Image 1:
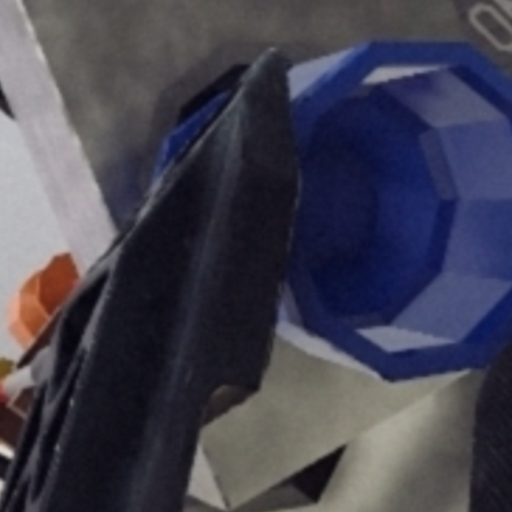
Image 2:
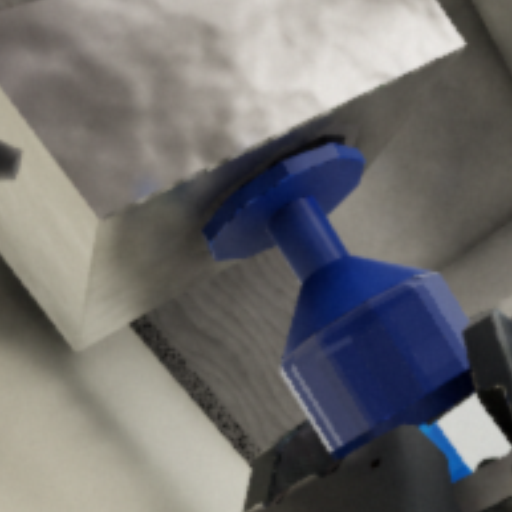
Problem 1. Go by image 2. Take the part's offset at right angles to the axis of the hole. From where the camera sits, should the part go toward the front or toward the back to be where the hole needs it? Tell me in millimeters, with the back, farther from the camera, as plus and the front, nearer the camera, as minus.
+8.7 mm

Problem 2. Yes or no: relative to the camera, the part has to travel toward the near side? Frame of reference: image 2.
No

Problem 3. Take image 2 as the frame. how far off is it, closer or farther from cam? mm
closer, 8.7 mm

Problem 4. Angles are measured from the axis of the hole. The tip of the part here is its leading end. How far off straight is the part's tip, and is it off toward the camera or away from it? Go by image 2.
5°, away from the camera

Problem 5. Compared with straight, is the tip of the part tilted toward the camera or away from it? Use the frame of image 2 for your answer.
The tip is tilted 5° away from the camera.

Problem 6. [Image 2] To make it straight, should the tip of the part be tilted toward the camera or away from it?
The tip should be tilted 5° toward the camera.

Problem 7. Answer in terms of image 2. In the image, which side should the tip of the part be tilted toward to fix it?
Left

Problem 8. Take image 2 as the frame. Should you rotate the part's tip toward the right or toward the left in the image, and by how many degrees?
Toward the left, 4°
